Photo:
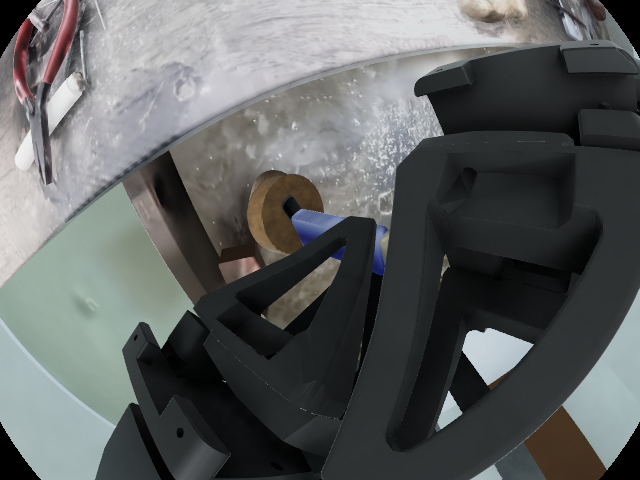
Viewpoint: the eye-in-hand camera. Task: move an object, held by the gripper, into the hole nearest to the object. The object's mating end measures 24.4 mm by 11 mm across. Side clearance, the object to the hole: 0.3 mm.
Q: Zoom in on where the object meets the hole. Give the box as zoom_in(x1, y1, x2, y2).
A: zoom_in(200, 120, 400, 320)
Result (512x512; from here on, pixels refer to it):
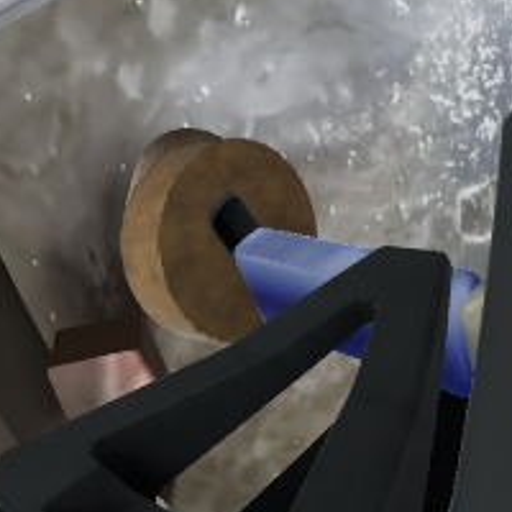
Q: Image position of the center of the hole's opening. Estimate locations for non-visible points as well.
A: (246, 241)
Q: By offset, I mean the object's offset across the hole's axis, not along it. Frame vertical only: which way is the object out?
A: Toward the bottom
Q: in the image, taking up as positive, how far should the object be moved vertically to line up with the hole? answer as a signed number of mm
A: +9 mm
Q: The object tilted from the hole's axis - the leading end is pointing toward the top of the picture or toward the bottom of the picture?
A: up
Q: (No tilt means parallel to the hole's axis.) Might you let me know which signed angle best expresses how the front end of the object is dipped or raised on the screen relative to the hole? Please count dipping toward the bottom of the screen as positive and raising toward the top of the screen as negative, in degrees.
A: -9°
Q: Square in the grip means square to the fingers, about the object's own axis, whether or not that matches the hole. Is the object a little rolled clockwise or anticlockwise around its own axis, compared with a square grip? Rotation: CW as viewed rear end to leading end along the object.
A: clockwise
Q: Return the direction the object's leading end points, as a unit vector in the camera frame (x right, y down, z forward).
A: [-0.68, -0.22, 0.69]
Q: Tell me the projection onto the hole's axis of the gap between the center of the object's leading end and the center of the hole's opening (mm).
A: 20
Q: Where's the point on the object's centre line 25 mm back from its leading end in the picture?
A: (336, 299)
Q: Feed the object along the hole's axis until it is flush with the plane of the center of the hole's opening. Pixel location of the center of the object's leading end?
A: (209, 274)
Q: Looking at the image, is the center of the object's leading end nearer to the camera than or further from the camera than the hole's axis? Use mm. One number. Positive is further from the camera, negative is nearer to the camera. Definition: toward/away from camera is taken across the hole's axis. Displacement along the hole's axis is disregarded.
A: -12
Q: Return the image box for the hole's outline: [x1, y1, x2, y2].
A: [212, 197, 276, 283]
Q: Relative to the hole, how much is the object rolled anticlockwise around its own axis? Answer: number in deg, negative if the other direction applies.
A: -8
